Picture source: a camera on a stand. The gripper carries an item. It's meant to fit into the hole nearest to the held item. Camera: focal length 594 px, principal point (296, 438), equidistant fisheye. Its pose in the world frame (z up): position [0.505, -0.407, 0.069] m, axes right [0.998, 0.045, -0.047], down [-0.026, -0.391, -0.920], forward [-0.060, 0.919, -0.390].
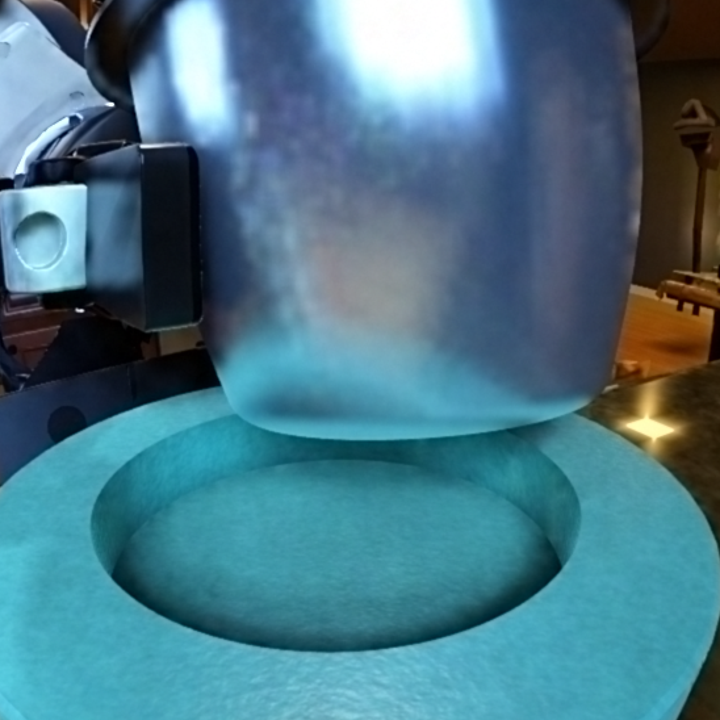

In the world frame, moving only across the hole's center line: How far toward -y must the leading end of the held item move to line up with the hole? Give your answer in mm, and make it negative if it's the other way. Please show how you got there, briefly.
Move to the right ≈ -12.6 mm, along [1.00, -0.09, 0.00]
Move further from the camera ≈ -17.7 mm, along [0.09, 1.00, 0.00]
y: -12.6 × -0.09 + -17.7 × 1.0 = -16.6 mm
=> 16.6
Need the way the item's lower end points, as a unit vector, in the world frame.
[0.07, -0.15, -0.99]
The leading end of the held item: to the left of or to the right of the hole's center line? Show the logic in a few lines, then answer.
Lower end at (420, 396), hole at (334, 482)
Gap along the axis ≈ 6.6 mm
Pushed straight in, it lands at (419, 433)
Its miss has a component of 83.6 px to the right
Scale that way ≈ 6.61 px/mm
Offset = 83.6 / 6.61 = 12.6 mm
=> Right
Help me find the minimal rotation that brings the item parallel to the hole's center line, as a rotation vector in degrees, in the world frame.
[9, 4, 0]
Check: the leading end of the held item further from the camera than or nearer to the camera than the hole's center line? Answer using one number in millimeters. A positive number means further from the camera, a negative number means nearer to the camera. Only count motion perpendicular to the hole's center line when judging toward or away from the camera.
17.7
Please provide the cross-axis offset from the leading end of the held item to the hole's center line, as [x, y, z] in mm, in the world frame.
[-14.2, -16.5, 0.0]
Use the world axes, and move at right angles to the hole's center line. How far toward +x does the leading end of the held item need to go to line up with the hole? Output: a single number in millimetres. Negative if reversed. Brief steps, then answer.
Move to the right ≈ -12.6 mm, along [1.00, -0.09, 0.00]
Move further from the camera ≈ -17.7 mm, along [0.09, 1.00, 0.00]
x: -12.6 × 1.0 + -17.7 × 0.09 = -14.2 mm
=> -14.2
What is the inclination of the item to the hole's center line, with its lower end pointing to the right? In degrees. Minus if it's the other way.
5
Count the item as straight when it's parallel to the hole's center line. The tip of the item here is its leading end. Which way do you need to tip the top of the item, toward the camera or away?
toward
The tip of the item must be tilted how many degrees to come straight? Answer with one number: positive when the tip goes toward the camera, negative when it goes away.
-9°
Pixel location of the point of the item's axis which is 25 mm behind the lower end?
(406, 239)
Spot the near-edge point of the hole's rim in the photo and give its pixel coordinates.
(305, 651)
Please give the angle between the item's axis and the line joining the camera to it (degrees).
79°
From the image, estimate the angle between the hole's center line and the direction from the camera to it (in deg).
63°
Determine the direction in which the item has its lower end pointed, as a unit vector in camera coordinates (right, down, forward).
[0.11, 0.96, 0.24]
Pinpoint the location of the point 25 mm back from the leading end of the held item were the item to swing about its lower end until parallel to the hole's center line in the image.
(422, 238)
